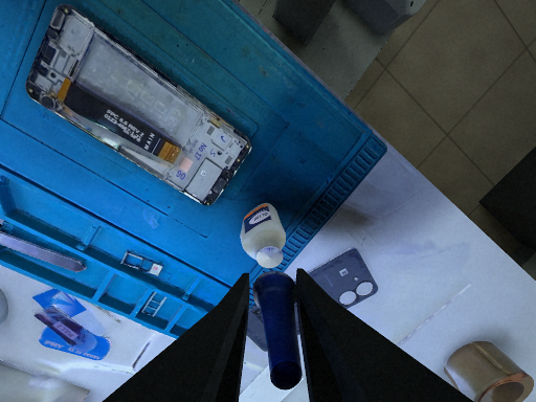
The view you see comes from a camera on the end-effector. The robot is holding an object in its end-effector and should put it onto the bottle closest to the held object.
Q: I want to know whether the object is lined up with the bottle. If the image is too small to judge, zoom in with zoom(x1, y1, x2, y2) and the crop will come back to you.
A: zoom(160, 162, 400, 402)
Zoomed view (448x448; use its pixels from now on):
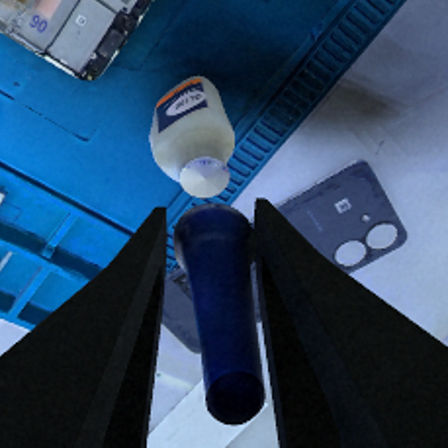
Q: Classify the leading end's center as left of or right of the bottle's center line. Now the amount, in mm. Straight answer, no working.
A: Left, 0.2 mm
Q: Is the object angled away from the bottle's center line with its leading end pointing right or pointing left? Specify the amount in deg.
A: 0°
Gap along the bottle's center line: 28.9 mm
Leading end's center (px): x=213, y=236
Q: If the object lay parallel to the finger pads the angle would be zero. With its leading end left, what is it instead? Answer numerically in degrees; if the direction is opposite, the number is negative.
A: +3
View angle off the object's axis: 32°
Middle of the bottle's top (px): x=204, y=178
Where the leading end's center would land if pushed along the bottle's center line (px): x=204, y=178
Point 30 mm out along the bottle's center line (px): x=214, y=238
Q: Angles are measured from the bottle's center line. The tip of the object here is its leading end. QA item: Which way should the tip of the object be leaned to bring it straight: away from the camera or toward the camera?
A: The tip should be leaned 10° toward the camera.
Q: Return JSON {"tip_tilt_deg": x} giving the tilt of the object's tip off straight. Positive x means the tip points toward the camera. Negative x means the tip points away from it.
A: {"tip_tilt_deg": -10}
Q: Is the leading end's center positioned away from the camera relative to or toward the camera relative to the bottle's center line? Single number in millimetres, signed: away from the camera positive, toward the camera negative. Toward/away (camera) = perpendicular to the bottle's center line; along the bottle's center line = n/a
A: +0.1
